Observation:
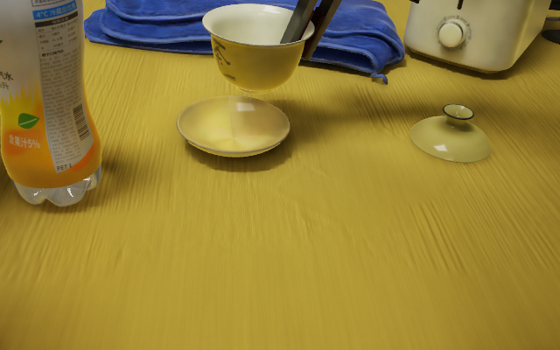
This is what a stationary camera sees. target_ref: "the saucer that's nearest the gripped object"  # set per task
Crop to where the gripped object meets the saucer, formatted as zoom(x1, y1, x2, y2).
zoom(40, 0, 320, 280)
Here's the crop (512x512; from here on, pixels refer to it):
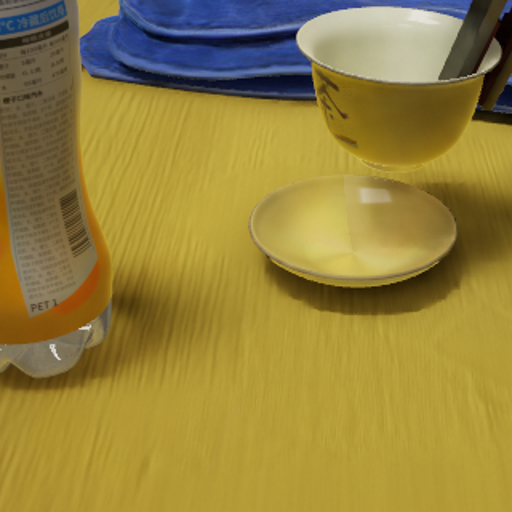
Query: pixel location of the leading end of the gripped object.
(392, 156)
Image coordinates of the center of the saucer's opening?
(354, 222)
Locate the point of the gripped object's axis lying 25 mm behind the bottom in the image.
(395, 106)
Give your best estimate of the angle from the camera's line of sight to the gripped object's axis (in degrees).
63
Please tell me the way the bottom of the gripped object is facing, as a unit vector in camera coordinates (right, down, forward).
[-0.08, 0.81, 0.58]
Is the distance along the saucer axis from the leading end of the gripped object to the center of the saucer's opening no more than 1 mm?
No
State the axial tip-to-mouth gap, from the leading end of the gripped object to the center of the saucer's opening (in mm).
23.6
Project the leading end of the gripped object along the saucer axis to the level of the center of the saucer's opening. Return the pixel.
(390, 201)
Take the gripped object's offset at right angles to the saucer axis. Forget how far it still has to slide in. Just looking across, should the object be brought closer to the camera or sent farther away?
closer
